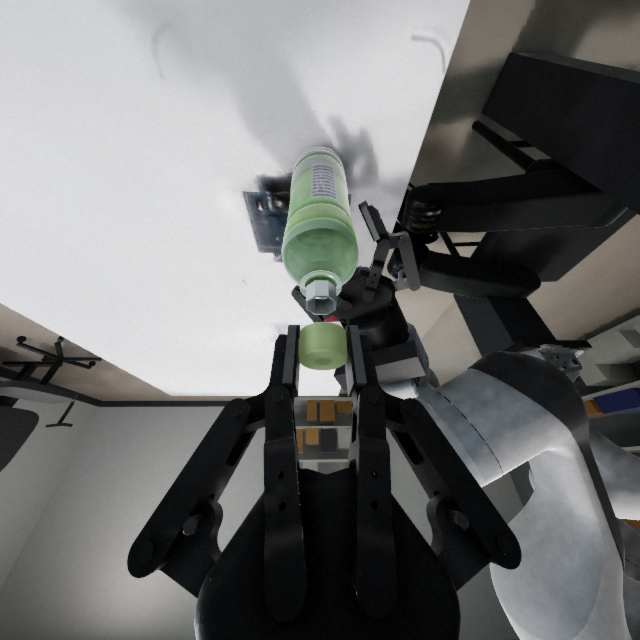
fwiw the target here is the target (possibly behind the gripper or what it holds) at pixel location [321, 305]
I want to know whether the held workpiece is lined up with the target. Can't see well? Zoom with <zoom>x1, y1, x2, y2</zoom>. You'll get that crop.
<zoom>250, 260, 370, 380</zoom>
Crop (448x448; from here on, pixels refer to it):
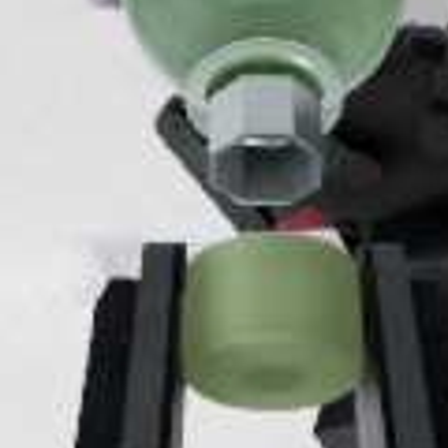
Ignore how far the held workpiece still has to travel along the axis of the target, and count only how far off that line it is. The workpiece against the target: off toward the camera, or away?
toward the camera
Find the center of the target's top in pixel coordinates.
(265, 171)
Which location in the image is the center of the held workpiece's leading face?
(271, 279)
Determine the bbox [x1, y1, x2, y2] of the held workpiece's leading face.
[184, 231, 358, 320]
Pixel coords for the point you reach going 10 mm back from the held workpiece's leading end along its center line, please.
(272, 333)
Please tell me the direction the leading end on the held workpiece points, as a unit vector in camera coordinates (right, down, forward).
[0.00, -0.82, 0.57]
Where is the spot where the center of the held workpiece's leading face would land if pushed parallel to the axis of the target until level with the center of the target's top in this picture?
(269, 149)
